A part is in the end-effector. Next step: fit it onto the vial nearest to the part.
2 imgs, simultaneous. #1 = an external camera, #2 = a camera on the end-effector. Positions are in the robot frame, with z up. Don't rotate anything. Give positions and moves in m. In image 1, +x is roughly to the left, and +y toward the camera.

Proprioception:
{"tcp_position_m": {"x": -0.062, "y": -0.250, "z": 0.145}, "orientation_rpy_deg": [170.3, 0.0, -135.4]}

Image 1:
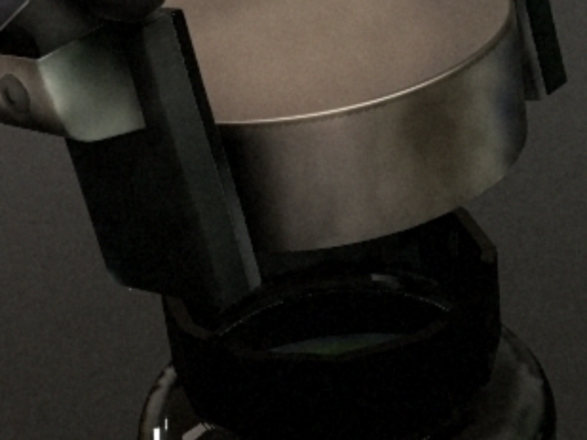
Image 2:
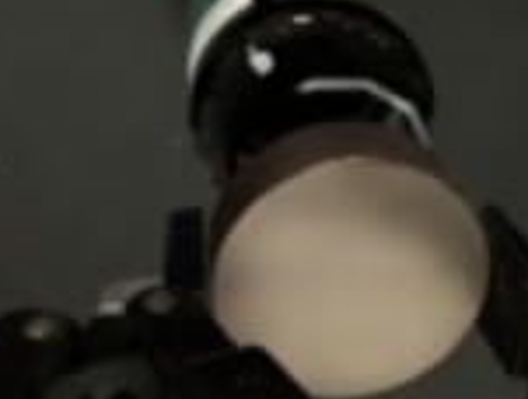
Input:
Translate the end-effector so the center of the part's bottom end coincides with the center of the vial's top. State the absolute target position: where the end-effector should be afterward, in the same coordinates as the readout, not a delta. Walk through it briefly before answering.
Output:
Now at {"x": -0.062, "y": -0.250, "z": 0.145}
Move by {"x": 0.002, "y": -0.004, "z": -0.020}
x: -0.062 + 0.002 = -0.060
y: -0.250 - 0.004 = -0.254
z: 0.145 - 0.020 = 0.125
=> {"x": -0.060, "y": -0.254, "z": 0.125}
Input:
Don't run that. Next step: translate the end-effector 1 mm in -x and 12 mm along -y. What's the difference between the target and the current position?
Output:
{"x": -0.001, "y": -0.012, "z": 0.000}
